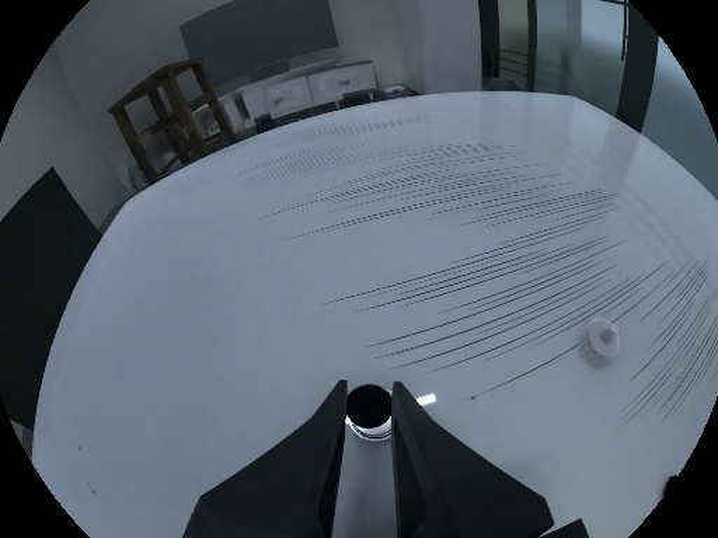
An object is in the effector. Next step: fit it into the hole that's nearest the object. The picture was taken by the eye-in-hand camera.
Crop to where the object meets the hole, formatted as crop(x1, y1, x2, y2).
crop(290, 360, 440, 510)
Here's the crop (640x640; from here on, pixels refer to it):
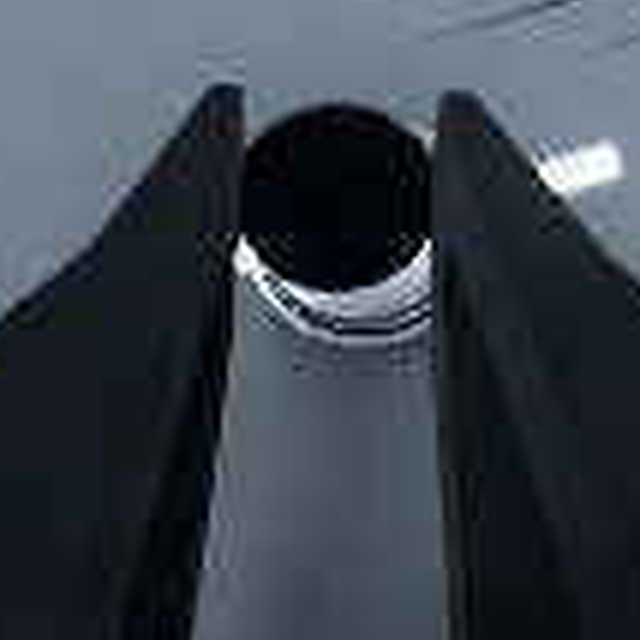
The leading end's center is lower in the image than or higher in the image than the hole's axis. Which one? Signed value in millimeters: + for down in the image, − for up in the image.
-0.1
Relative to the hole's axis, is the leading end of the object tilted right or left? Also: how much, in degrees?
Hard to tell from this view: somewhere between 15 degrees left and 32 degrees right. A closer look or another angle would help.
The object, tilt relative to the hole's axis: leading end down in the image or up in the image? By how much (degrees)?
Hard to tell from this view: probably between 64 degrees up and 17 degrees up. A closer look or another angle would help.
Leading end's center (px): (336, 193)
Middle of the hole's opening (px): (359, 223)
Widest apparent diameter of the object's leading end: 202 px
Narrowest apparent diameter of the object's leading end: 186 px
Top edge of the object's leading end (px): (335, 98)
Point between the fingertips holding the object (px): (339, 134)
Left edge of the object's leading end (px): (235, 199)
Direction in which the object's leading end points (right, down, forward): [0.01, 0.27, 0.96]
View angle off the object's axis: 14 degrees
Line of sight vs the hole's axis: 11 degrees
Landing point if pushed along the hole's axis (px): (361, 222)
